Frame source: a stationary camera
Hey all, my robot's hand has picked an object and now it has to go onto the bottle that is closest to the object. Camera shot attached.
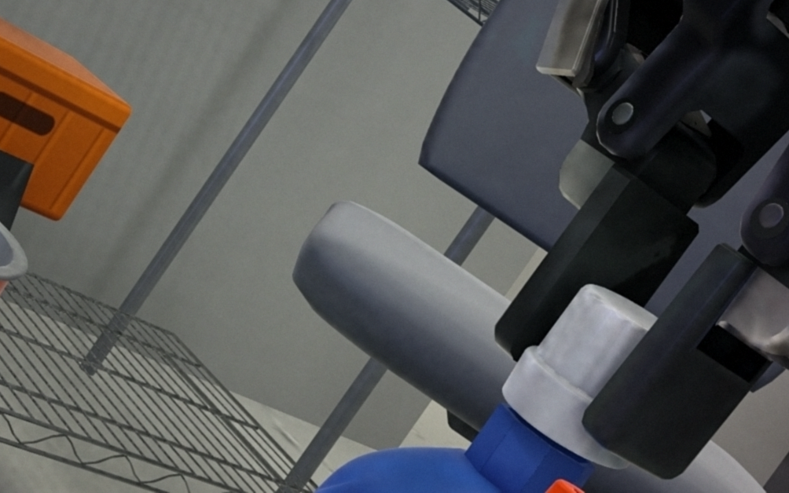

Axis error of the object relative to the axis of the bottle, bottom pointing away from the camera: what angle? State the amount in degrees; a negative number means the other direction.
7
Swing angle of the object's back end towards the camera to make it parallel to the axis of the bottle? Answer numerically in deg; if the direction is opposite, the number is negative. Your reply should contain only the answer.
-7
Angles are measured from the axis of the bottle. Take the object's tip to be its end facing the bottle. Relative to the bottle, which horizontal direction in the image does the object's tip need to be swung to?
Left
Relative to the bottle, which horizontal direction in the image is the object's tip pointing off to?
Right
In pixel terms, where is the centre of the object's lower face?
(563, 428)
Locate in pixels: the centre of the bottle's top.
(548, 434)
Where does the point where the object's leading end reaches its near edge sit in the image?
(553, 443)
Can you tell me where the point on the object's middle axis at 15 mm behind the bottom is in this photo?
(609, 354)
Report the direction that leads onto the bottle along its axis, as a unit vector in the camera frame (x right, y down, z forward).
[-0.56, 0.82, 0.09]
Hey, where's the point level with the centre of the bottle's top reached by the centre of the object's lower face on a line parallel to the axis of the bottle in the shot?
(554, 441)
